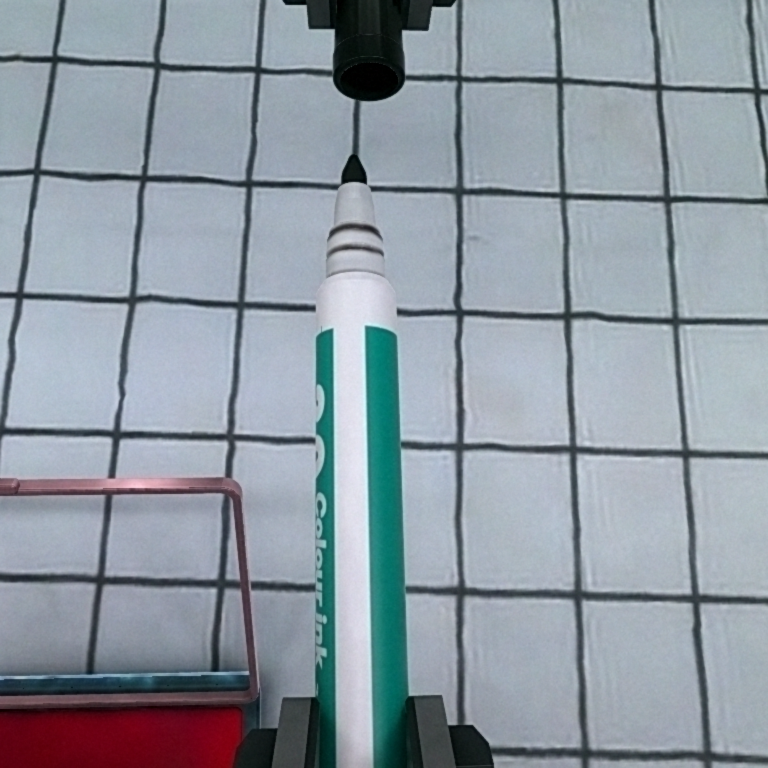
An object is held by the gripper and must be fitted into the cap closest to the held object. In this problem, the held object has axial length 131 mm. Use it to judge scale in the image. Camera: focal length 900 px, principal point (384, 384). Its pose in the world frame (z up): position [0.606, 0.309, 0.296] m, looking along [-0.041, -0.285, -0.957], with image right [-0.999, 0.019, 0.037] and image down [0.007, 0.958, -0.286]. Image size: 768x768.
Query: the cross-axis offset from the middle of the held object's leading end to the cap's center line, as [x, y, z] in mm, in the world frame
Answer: [-3.6, 0.0, -3.6]

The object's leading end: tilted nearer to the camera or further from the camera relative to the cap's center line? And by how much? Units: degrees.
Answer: Nearer, 1°

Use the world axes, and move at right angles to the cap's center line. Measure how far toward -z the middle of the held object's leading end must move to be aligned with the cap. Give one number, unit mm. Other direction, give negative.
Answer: 4

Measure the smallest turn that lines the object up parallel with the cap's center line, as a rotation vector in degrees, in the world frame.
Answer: [1, 0, 0]

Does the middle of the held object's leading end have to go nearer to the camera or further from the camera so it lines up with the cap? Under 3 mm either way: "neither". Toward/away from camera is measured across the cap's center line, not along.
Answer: Further

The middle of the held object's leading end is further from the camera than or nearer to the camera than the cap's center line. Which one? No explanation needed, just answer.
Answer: Nearer
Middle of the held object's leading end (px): (353, 155)
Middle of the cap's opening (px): (369, 81)
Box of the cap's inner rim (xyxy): [340, 62, 398, 98]
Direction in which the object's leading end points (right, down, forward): [-0.02, -0.96, 0.28]
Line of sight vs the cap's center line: 54°
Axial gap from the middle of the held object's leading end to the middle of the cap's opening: 21 mm
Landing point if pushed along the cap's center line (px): (352, 70)
